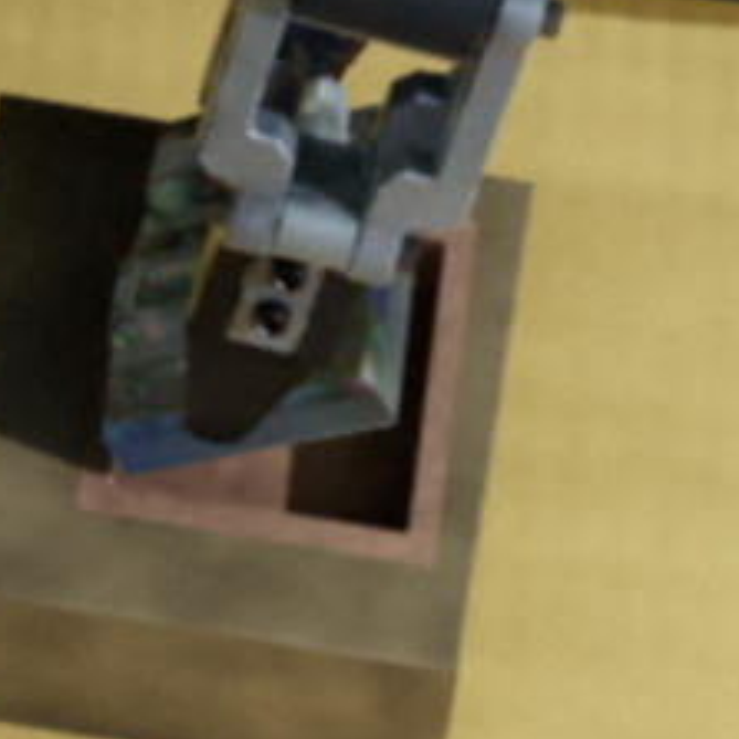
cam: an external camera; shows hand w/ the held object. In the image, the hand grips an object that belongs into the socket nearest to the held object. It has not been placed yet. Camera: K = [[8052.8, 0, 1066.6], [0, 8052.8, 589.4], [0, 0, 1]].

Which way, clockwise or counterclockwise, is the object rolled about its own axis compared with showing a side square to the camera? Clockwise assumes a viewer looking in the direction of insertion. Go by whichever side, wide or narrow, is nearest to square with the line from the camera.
Clockwise
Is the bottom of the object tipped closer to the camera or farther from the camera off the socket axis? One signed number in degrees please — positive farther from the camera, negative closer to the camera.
-1
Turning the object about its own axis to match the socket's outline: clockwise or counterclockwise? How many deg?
Clockwise, 1°
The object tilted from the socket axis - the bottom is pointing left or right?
Right
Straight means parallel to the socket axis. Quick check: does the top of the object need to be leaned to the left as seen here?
No.
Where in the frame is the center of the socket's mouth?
(279, 359)
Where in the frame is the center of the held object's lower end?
(284, 309)
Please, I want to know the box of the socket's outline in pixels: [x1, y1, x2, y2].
[110, 196, 444, 529]
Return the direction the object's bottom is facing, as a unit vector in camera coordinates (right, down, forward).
[0.36, 0.59, 0.72]
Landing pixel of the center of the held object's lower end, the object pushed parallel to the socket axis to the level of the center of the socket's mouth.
(277, 360)
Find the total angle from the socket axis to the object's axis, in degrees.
31°
